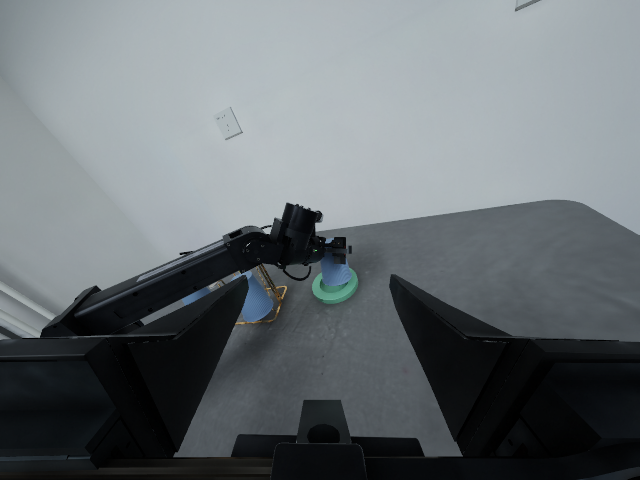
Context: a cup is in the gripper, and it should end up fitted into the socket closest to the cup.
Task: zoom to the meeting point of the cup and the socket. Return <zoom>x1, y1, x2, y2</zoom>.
<zoom>290, 210, 390, 310</zoom>
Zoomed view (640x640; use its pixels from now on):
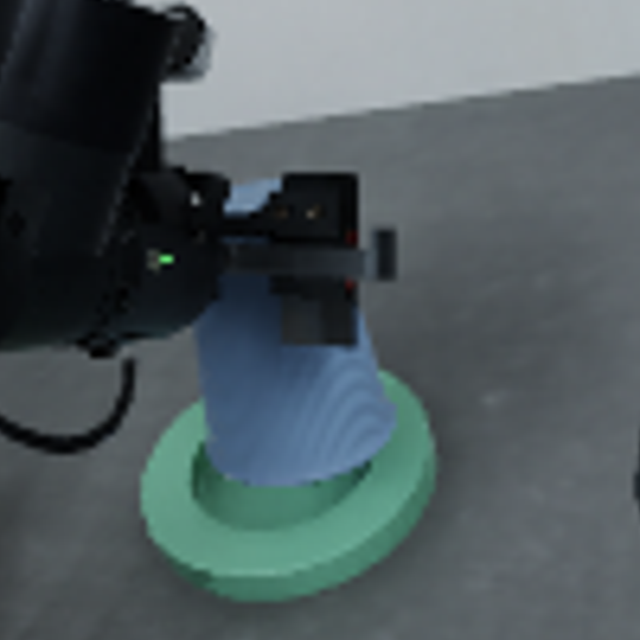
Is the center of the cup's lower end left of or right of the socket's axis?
right
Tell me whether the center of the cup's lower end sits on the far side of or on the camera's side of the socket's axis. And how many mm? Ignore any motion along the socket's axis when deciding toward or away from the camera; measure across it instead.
Can't tell exactly from this view: probably between 18 mm to the camera's side and 0 mm. I'd look again from closer, or from another side.
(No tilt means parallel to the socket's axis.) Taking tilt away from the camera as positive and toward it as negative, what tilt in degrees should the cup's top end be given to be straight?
-9°
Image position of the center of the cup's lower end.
[300, 431]
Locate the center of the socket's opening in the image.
[281, 456]
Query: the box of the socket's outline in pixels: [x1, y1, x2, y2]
[189, 390, 375, 531]
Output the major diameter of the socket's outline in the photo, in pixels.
193
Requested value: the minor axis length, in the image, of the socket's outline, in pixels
131
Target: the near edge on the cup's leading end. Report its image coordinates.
[322, 482]
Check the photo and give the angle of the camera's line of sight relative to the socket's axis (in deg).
49
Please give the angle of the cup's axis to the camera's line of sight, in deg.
59
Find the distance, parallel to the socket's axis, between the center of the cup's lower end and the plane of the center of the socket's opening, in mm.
Can't tell exactly at this size: probably 0 to 50 mm. A closer look would settle it.
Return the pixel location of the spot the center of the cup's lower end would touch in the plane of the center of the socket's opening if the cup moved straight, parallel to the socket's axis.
[310, 458]
